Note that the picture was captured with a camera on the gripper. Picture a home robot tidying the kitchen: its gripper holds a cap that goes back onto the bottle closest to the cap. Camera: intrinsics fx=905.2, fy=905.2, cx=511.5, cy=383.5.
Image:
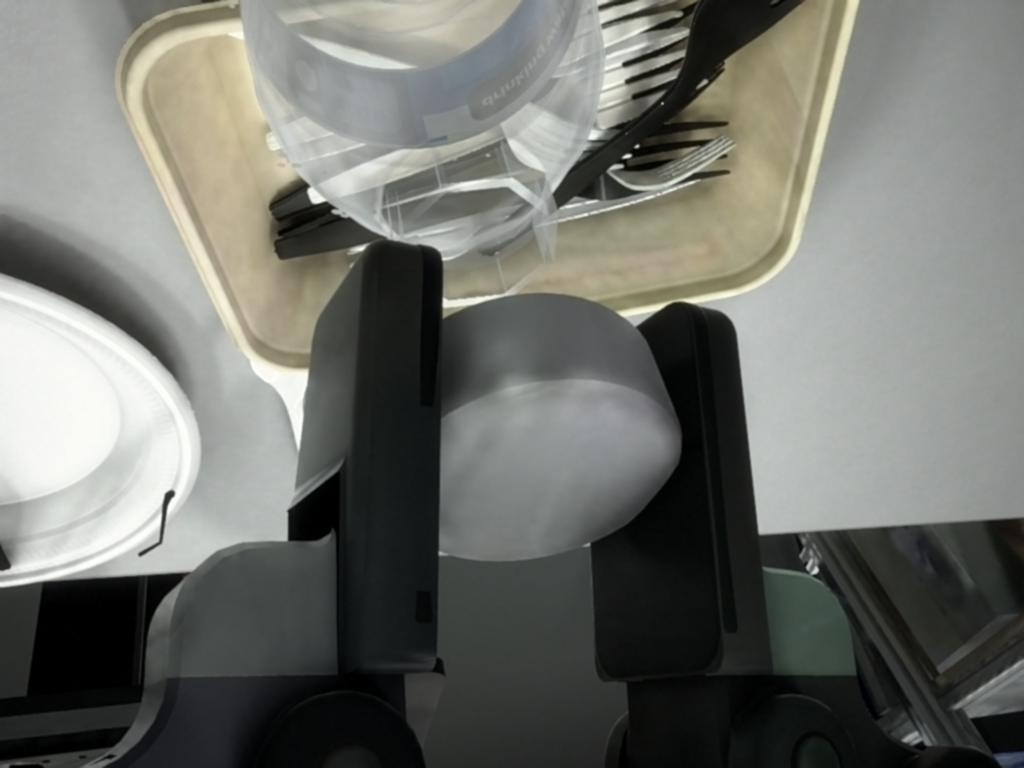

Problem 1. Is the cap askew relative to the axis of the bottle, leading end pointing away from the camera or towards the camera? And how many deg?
Away, 3°

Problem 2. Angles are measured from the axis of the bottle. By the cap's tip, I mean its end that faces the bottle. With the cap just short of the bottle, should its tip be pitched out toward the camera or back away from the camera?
Out toward the camera

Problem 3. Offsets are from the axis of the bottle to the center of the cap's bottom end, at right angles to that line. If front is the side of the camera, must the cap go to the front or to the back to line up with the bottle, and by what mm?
To the back, 10.0 mm.

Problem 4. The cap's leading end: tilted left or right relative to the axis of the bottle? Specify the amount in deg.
0°

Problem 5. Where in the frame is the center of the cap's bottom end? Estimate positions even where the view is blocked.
(516, 392)

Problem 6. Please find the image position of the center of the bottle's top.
(476, 247)

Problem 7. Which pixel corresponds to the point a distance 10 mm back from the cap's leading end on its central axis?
(534, 467)

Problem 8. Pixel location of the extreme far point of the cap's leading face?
(535, 471)

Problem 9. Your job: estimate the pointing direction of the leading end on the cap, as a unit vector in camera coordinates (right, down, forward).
[-0.18, -0.73, 0.66]

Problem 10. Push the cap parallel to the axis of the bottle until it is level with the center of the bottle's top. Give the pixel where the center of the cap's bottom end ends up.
(465, 191)
